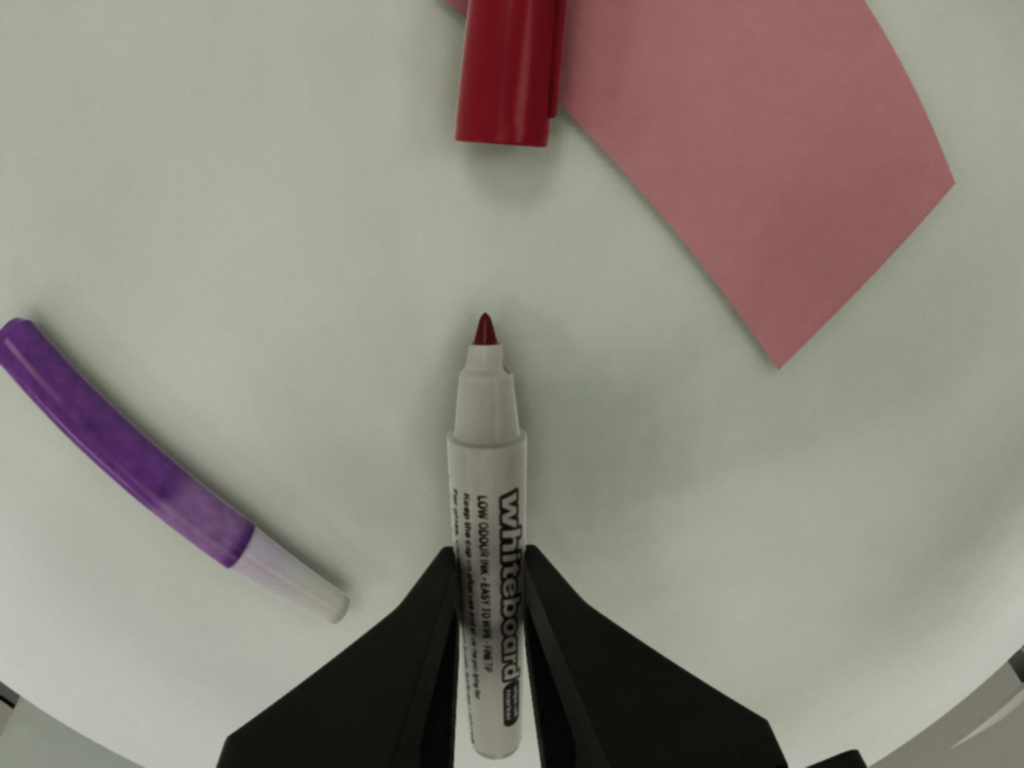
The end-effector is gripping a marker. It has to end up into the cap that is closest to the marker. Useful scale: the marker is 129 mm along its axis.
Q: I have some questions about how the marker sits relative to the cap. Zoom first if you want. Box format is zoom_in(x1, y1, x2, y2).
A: zoom_in(260, 110, 660, 510)
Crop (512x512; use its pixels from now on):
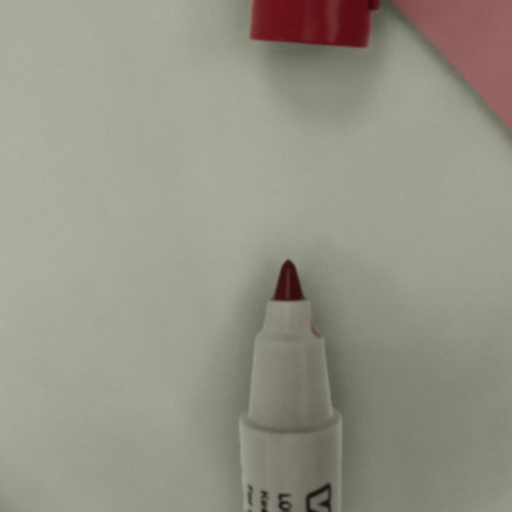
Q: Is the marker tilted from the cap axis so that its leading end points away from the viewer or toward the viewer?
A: Away
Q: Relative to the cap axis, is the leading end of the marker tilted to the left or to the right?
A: Left
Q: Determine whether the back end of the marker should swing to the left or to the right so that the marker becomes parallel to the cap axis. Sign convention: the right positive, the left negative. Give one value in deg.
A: -4
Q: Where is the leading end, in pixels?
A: (288, 258)
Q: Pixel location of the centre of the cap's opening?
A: (308, 43)
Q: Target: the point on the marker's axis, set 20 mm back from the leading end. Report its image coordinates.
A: (289, 385)
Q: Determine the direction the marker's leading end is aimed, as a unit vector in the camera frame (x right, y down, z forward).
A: [0.00, -0.97, -0.22]
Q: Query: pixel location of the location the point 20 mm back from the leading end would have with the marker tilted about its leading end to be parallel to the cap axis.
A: (281, 372)
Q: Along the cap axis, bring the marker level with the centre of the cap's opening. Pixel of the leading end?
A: (304, 43)
